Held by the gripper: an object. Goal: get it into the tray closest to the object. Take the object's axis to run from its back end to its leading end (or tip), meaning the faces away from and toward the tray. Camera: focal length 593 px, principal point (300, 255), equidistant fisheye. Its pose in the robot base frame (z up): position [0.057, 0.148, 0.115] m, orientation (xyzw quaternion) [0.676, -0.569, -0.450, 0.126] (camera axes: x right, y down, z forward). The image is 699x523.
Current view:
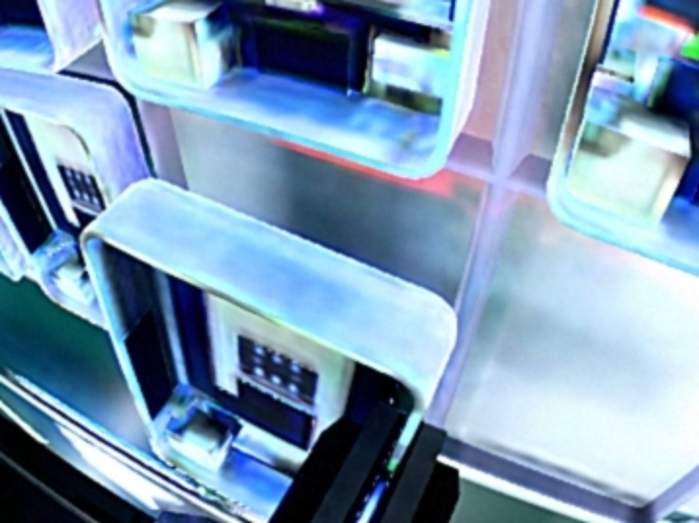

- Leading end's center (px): (280, 380)
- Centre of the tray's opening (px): (306, 301)
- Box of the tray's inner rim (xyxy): [139, 86, 491, 445]
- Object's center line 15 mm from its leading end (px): (249, 428)
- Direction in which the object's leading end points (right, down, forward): [0.46, -0.64, 0.61]
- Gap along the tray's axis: 26 mm
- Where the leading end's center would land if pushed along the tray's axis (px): (327, 302)
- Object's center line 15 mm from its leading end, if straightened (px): (249, 429)
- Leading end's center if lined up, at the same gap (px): (258, 376)
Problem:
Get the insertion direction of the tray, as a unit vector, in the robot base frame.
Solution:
[0.00, 0.00, -1.00]
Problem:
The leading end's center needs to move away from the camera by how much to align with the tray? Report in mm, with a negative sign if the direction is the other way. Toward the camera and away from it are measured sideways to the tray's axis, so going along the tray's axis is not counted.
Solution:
6
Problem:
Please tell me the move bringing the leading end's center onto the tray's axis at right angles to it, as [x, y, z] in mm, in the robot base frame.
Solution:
[-3.6, 6.7, 0.0]
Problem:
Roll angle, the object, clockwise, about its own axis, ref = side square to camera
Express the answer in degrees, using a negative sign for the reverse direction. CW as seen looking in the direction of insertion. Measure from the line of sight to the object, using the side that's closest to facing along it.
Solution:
-14.4
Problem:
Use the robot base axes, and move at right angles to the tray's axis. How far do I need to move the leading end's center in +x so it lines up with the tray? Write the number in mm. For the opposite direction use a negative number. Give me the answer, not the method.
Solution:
-4
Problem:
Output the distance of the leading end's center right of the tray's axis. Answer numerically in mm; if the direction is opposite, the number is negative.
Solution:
5
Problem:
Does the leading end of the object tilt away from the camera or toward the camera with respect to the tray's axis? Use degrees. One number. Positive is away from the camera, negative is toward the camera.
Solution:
3.6
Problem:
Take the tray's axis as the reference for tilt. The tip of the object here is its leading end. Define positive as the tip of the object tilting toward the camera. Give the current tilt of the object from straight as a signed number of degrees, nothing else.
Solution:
-3.6
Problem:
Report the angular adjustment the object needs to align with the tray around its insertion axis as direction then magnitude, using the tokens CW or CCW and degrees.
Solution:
CCW 4.8
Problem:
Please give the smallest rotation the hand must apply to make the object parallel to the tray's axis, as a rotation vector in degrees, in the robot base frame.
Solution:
[0, -4, 0]
